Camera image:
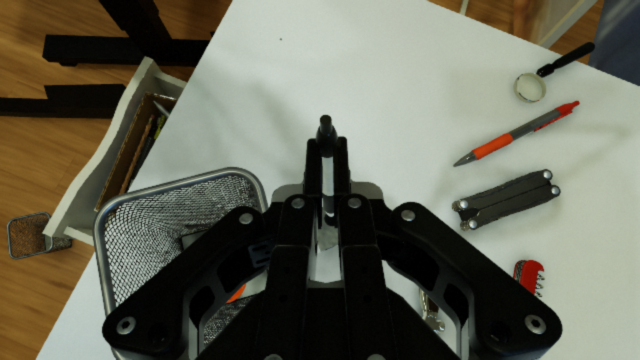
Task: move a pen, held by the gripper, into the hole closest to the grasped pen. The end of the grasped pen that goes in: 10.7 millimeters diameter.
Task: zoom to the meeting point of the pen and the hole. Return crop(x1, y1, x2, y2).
crop(300, 160, 400, 260)
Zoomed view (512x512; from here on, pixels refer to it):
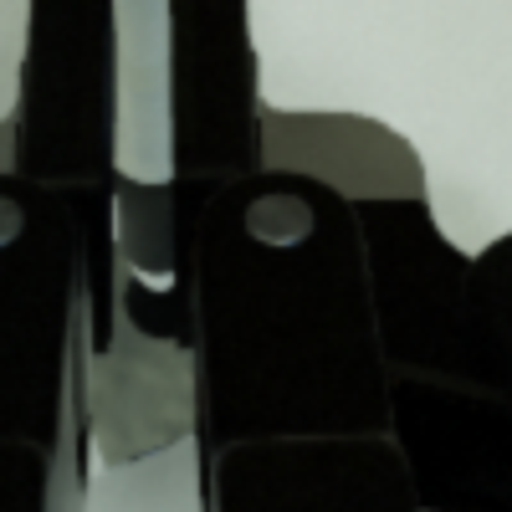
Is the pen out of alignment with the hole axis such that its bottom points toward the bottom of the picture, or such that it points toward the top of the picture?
down
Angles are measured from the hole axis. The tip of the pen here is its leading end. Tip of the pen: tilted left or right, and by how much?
Right by 6°
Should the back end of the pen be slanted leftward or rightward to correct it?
It should be slanted rightward.
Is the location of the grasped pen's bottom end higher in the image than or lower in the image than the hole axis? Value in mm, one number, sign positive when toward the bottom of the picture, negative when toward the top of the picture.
-2.3
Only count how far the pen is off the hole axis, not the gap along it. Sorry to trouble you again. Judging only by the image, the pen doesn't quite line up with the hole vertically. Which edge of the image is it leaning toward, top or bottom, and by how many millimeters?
Top, 2.3 mm
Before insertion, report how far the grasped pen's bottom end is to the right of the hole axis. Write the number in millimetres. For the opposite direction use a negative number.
-0.7
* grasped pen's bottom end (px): (160, 282)
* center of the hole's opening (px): (164, 299)
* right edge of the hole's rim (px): (203, 300)
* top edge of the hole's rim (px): (163, 260)
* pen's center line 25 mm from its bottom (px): (157, 233)
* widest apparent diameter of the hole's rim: 80 px
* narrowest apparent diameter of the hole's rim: 79 px
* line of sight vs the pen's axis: 15°
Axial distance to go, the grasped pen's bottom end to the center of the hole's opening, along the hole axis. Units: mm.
Hard to tell when looking along the axis: roughly 0 to 18 mm. A side view would settle it.
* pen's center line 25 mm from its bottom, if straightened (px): (175, 260)
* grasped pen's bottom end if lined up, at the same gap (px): (165, 298)
